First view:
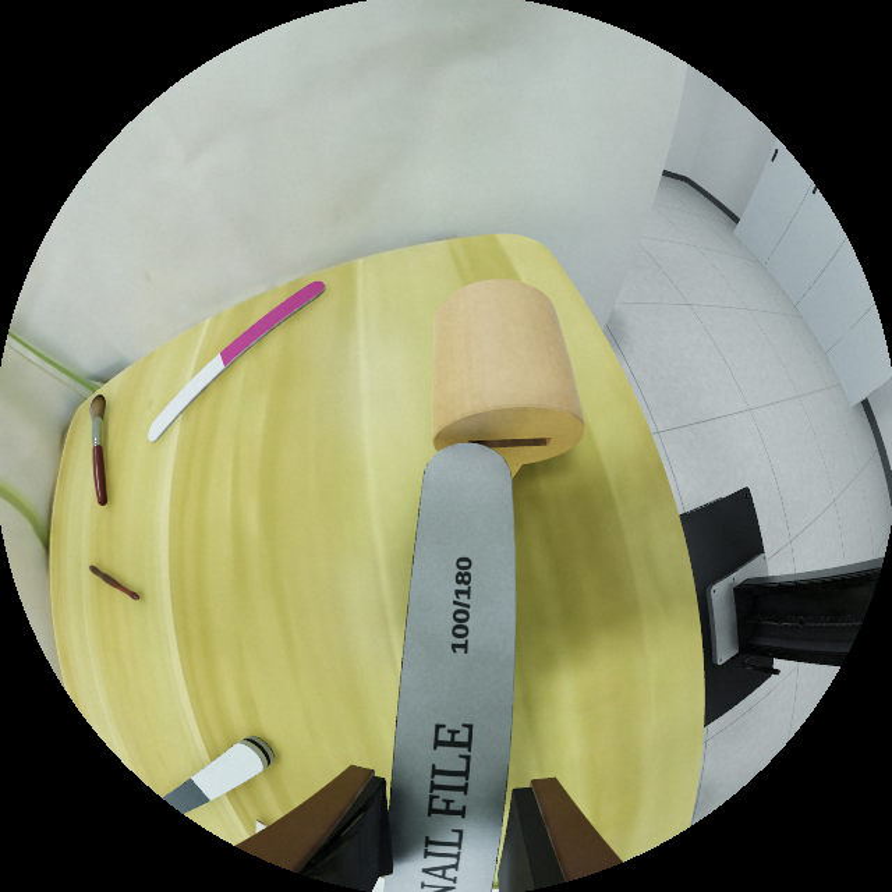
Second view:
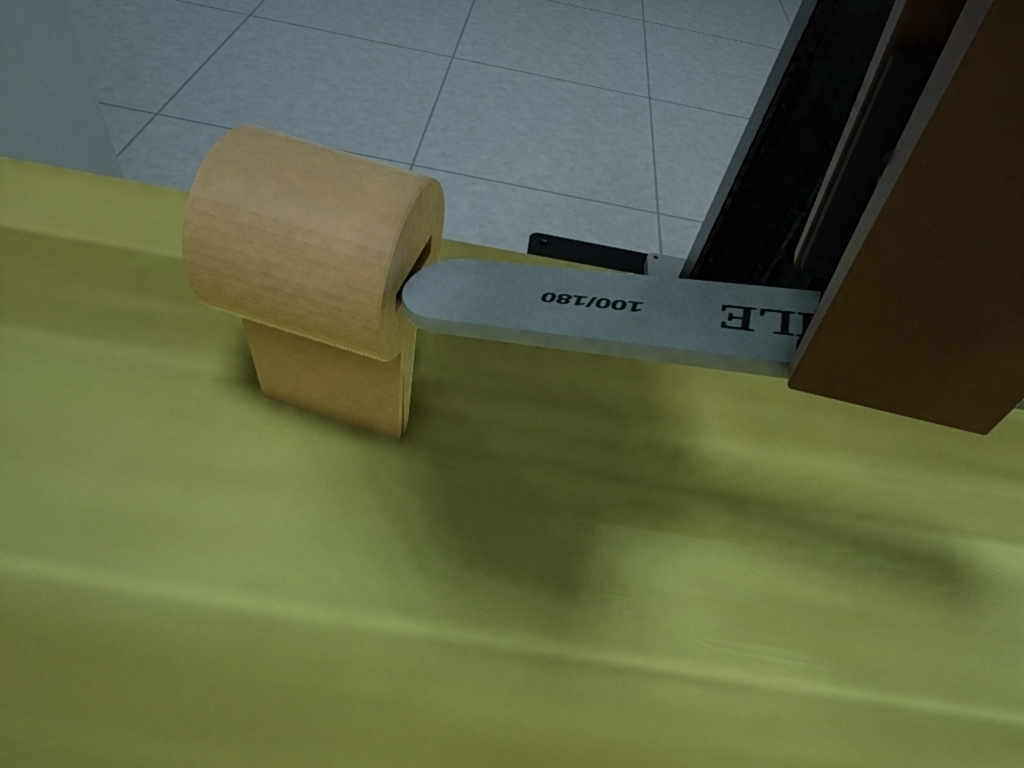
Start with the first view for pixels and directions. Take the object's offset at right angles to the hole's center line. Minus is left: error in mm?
-10.2 mm
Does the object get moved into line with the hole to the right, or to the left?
right
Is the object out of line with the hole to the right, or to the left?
left
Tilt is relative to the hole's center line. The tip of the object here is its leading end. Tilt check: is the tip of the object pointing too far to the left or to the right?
right
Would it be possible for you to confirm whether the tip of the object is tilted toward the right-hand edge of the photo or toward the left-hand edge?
It is tilted toward the right-hand edge.
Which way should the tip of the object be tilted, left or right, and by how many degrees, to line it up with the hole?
Left, 1.8 degrees
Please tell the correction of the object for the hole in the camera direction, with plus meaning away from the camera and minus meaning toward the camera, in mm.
+5.7 mm
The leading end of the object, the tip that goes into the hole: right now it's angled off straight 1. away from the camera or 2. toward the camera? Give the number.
1
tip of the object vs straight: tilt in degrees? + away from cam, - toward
+16.5°
